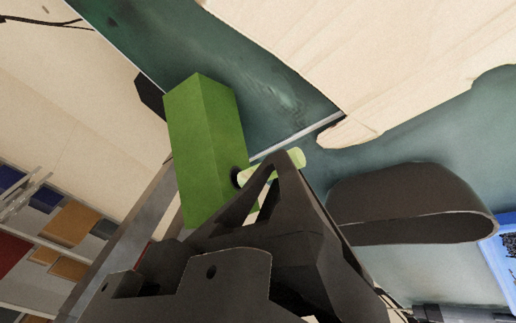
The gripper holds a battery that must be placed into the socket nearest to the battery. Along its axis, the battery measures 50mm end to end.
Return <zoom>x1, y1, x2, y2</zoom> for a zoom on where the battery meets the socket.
<zoom>190, 150, 290, 250</zoom>
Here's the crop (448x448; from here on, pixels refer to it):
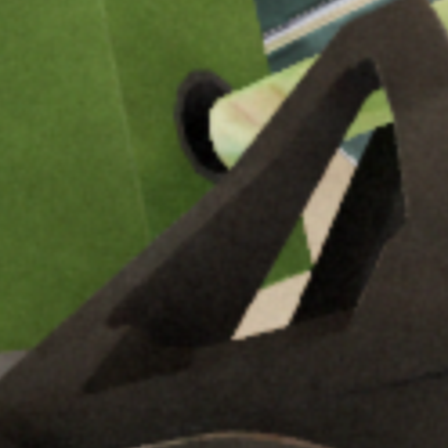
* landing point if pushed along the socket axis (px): x=198, y=148
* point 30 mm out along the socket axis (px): x=358, y=85
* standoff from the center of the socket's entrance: 7.3 mm
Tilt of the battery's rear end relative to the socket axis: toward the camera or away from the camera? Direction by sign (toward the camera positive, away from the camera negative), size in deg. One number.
-1
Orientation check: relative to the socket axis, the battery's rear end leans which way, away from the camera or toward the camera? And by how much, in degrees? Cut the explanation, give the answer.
away, 1°
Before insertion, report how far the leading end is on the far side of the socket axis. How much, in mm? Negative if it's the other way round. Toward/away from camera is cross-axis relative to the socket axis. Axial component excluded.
-5.7
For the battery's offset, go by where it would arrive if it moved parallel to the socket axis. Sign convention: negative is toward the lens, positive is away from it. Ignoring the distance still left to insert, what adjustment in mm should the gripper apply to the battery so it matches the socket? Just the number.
5.7
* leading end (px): x=232, y=139
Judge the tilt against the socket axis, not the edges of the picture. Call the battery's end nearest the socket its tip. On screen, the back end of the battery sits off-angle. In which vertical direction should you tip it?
Down
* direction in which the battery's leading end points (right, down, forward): [-0.80, 0.37, 0.48]
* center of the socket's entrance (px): x=213, y=126
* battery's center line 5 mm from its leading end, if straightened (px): x=255, y=132
